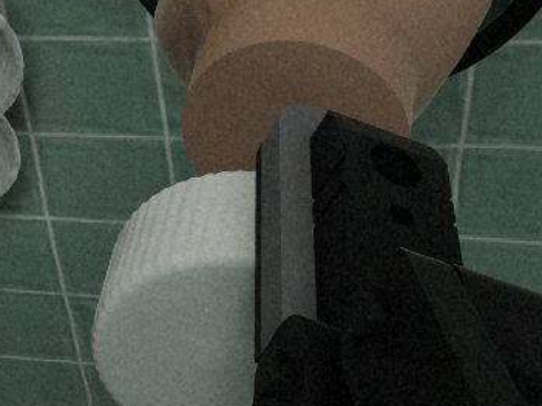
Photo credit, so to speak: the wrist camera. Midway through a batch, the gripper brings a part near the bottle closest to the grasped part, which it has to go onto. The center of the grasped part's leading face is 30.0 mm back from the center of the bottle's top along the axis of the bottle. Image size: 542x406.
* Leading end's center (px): [260, 286]
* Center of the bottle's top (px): [293, 136]
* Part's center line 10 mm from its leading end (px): [250, 340]
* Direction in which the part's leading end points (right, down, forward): [0.20, -0.65, 0.73]
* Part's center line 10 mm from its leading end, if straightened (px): [249, 341]
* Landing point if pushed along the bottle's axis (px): [288, 146]
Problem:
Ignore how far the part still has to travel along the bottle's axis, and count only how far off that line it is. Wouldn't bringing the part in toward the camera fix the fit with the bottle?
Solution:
Yes
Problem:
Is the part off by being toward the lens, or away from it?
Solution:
Away from the lens, 2.1 mm.
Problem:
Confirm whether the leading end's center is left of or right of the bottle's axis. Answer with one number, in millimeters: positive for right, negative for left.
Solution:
-0.5
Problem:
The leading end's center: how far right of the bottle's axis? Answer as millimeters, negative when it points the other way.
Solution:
-0.5
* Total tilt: 1 degree
